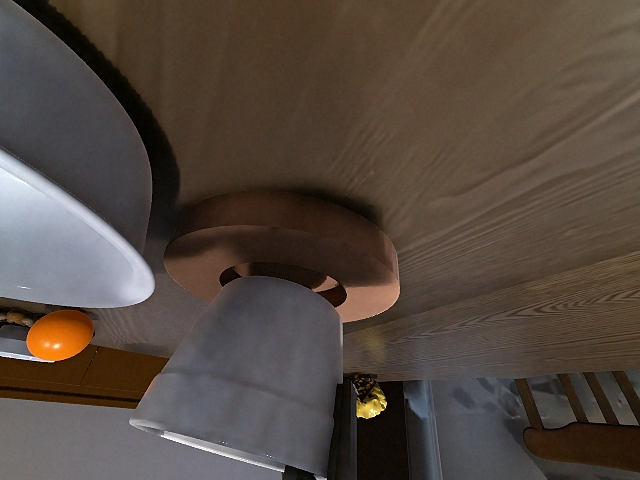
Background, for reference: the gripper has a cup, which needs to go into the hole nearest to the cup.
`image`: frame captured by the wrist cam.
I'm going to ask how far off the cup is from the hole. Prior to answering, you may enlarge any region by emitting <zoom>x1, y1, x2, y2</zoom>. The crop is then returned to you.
<zoom>130, 120, 490, 480</zoom>
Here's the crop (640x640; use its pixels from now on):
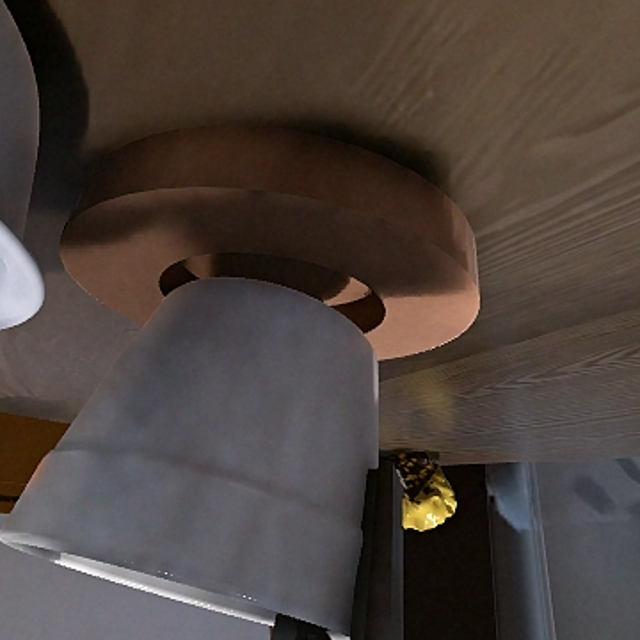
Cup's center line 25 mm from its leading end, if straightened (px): (255, 423)

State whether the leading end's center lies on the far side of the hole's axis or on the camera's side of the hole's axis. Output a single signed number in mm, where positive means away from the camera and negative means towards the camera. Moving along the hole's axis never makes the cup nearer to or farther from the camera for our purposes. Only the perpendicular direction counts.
-4.4

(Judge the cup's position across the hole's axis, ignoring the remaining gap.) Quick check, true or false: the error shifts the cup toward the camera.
True
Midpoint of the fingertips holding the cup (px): (357, 478)
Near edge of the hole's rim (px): (281, 256)
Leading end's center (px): (269, 340)
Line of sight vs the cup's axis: 64°
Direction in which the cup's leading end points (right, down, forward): [0.20, -0.71, 0.68]

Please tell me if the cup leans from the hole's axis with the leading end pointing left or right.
Right

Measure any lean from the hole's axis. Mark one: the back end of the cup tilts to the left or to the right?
left
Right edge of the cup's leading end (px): (373, 369)
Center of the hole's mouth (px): (273, 306)
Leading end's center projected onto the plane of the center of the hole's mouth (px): (276, 301)

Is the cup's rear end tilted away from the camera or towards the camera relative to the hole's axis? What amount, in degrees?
10° towards

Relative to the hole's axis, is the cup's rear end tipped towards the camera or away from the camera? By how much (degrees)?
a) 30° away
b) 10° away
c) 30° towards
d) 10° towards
d
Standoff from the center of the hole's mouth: 13.3 mm
